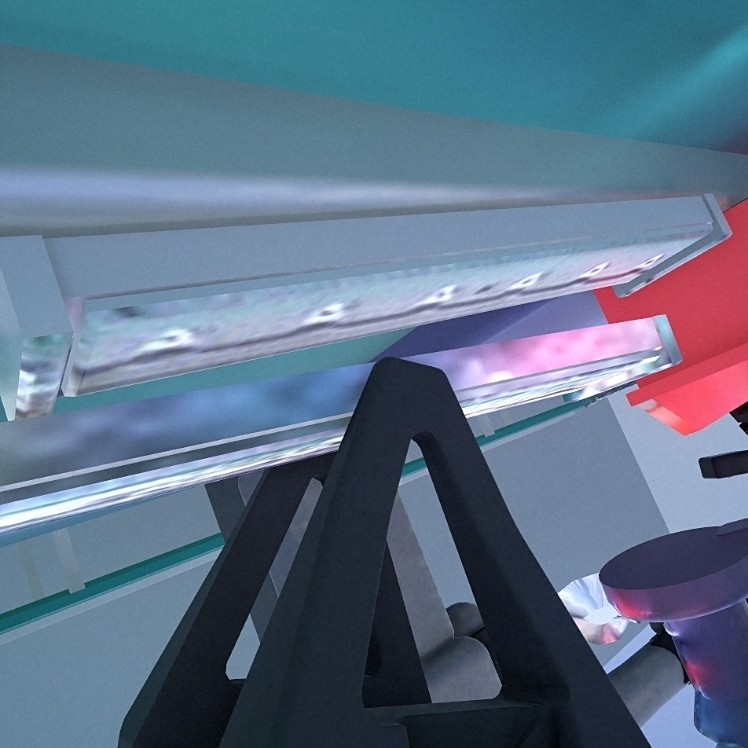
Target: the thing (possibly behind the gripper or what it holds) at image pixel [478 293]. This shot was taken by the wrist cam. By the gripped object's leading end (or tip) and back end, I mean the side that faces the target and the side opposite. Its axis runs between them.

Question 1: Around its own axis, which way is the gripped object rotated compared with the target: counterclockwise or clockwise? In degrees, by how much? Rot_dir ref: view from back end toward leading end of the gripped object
1 deg counterclockwise
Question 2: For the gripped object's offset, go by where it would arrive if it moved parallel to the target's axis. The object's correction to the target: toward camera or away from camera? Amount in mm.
Away from camera, 6.8 mm.
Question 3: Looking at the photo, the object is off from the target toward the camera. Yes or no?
Yes
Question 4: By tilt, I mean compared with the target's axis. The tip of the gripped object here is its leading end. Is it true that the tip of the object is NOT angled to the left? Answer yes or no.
yes
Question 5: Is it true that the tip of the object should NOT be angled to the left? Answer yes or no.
no
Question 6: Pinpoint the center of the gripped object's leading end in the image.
[349, 387]
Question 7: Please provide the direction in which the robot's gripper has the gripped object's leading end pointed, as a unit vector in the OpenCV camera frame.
[-0.29, -0.95, 0.14]
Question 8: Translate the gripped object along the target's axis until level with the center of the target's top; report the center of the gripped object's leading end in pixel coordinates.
[333, 346]
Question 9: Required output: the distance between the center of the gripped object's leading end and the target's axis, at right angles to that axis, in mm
35.0
